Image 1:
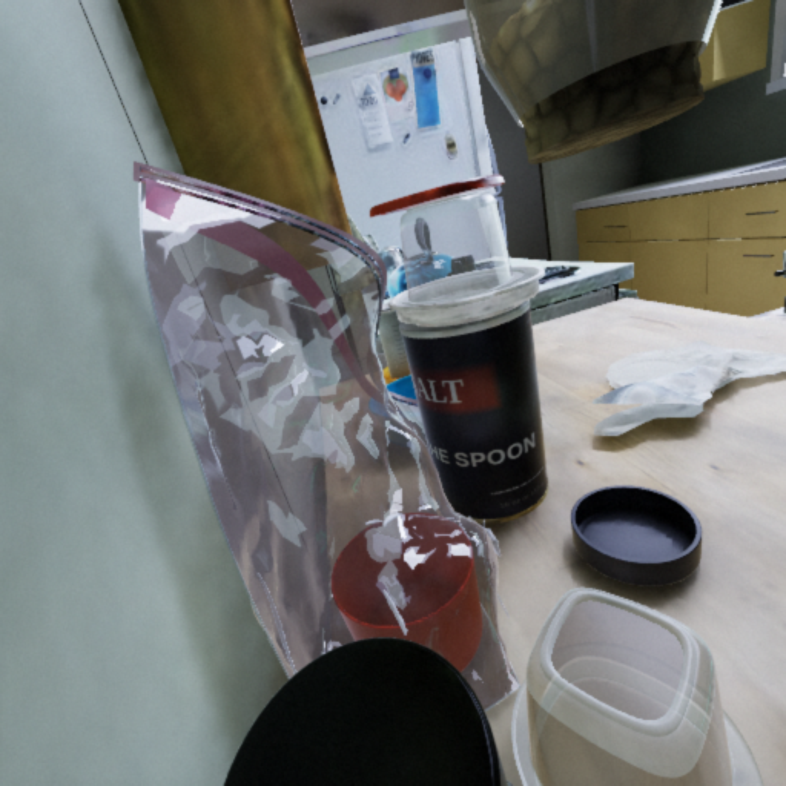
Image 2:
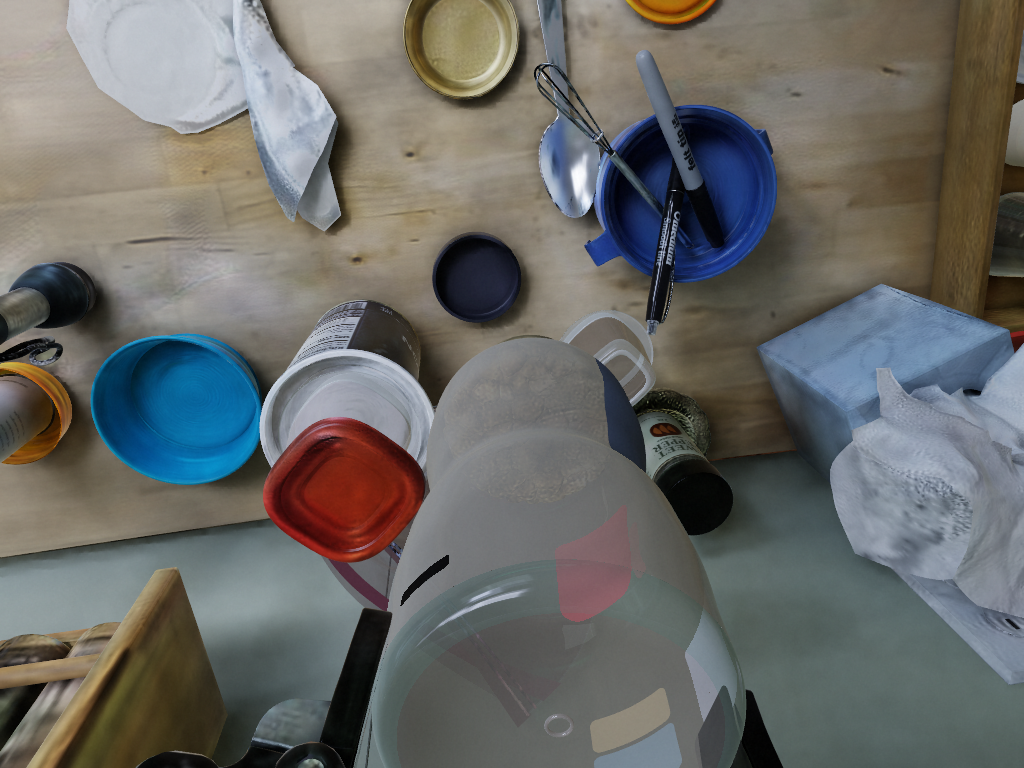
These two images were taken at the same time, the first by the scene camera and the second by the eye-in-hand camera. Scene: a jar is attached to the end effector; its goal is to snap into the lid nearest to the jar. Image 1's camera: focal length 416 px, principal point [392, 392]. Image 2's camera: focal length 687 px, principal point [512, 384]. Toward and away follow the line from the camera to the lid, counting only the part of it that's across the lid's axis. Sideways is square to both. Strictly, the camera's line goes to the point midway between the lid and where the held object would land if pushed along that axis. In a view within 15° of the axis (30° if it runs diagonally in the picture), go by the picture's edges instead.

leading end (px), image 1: [607, 135]
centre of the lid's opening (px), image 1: [631, 520]
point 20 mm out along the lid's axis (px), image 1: [630, 491]
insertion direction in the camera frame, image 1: [0.24, 0.90, 0.36]
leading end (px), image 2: [529, 392]
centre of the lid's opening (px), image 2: [477, 279]
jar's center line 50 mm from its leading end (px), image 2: [533, 441]
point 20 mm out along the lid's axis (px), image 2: [478, 285]
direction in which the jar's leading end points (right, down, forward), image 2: [-0.01, -0.38, 0.93]
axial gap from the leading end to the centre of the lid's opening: 195 mm
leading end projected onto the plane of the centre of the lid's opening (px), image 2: [497, 294]
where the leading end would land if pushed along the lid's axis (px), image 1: [628, 542]
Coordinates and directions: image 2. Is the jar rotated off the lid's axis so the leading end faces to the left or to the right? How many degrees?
right, 5 degrees
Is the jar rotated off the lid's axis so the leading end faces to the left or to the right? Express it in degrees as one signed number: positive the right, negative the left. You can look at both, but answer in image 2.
5
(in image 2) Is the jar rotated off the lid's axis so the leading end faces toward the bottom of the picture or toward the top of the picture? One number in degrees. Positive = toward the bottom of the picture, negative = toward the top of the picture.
-1
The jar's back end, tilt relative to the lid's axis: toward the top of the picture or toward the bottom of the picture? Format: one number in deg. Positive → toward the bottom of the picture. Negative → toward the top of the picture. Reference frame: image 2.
1
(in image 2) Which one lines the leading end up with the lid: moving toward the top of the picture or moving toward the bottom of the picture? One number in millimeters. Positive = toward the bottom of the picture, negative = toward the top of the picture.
-11
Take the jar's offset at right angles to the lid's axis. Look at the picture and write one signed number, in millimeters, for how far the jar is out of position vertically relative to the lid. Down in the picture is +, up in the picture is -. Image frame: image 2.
+11 mm
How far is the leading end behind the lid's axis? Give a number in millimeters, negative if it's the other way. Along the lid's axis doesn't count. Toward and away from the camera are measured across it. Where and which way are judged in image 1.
-19
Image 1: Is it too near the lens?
Yes
